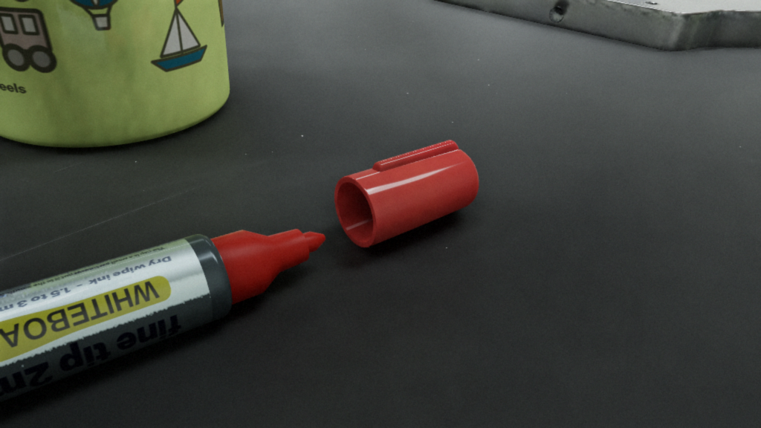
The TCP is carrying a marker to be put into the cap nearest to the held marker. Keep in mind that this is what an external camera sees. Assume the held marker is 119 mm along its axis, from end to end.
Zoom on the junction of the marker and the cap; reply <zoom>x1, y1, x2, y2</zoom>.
<zoom>150, 80, 430, 360</zoom>
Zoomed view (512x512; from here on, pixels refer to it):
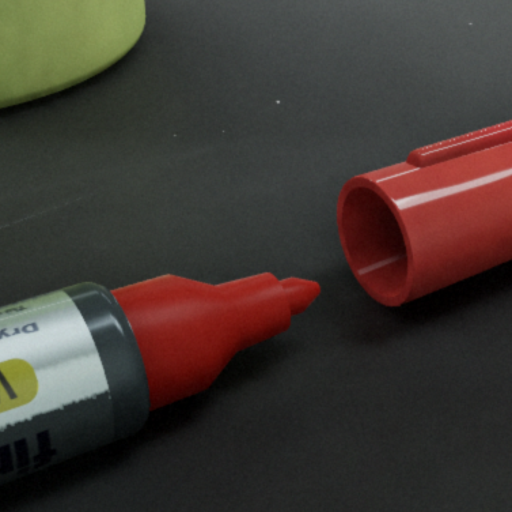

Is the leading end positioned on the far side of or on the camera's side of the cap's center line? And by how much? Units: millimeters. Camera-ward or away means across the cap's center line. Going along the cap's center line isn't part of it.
0 mm

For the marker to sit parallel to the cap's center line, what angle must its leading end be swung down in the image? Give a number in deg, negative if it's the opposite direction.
-1

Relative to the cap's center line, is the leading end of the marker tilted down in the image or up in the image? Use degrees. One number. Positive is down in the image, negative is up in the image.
+1
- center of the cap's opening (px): (373, 242)
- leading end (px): (319, 287)
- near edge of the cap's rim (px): (401, 231)
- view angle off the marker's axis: 64°
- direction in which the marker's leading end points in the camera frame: [0.80, -0.27, 0.53]
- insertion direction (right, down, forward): [0.80, -0.29, 0.53]
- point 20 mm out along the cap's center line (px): (237, 290)
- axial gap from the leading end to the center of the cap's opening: 10 mm
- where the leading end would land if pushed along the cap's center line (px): (382, 264)
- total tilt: 1°
